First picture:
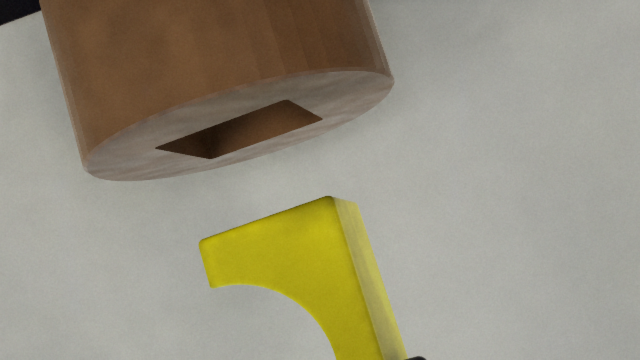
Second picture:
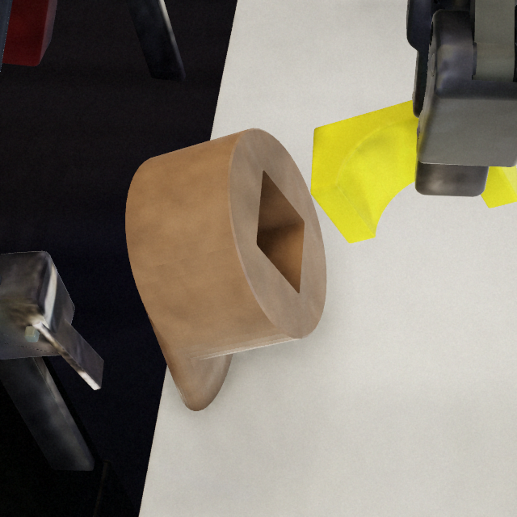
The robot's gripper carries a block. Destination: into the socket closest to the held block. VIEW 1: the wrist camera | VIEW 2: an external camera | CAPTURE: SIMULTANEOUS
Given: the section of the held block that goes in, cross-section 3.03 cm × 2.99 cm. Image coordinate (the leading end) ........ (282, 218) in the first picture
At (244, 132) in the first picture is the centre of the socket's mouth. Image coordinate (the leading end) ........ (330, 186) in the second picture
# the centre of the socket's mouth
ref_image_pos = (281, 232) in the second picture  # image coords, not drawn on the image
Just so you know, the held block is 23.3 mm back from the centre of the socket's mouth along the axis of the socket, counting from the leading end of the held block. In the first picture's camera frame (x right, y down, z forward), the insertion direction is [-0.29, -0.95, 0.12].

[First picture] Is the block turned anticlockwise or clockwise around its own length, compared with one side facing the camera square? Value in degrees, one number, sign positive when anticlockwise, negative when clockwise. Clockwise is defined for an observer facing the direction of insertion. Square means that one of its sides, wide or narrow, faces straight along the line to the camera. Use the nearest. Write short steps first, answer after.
Across its leading end, its midline runs from (221, 238) to (345, 197)
Square to the camera, that would run from (217, 238) to (346, 198)
So it's rolled about 15° anticlockwise
Answer: 15
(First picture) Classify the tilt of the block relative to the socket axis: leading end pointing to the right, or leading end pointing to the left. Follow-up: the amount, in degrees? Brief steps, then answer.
Leading end at (282, 218)
30 mm back along its center line: (322, 352)
If it were straight, that would be at (322, 351)
The difference has a component of 0.8 px to the right
At about 4.68 px/mm, that's 0.8 / 4.68 = 0.2 mm
Its rear end leans asin(0.2 / 30) = 0° that way
Answer: 0°
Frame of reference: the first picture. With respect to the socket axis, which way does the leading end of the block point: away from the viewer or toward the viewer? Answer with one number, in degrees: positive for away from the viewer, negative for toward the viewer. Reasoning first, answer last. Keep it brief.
Leading end at (282, 218)
30 mm back along its center line: (322, 352)
If it were straight, that would be at (322, 351)
The difference has a component of 0.3 px toward the viewer
At about 0.57 px/mm, that's 0.3 / 0.57 = 0.5 mm
Its rear end leans asin(0.5 / 30) = 1° that way, so its leading end points away from the viewer
Answer: 1
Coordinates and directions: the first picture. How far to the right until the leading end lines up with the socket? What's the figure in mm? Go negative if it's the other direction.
-2.6
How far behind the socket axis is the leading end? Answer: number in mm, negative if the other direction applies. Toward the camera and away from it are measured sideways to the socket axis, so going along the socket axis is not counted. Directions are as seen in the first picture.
-11.4
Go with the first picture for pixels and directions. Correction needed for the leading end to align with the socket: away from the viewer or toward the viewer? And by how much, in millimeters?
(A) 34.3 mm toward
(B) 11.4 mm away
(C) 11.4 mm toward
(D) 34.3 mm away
B
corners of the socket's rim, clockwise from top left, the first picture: (152, 148), (287, 98), (324, 119), (211, 159)
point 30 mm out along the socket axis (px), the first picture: (280, 252)
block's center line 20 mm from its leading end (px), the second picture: (384, 171)
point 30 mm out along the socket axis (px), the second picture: (360, 212)
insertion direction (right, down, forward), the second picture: [-0.88, 0.22, 0.42]
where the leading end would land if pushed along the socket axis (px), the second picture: (269, 202)
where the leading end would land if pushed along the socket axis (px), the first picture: (252, 119)
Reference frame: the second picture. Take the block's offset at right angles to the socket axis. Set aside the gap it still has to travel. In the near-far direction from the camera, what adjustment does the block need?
Move it farther from the camera.
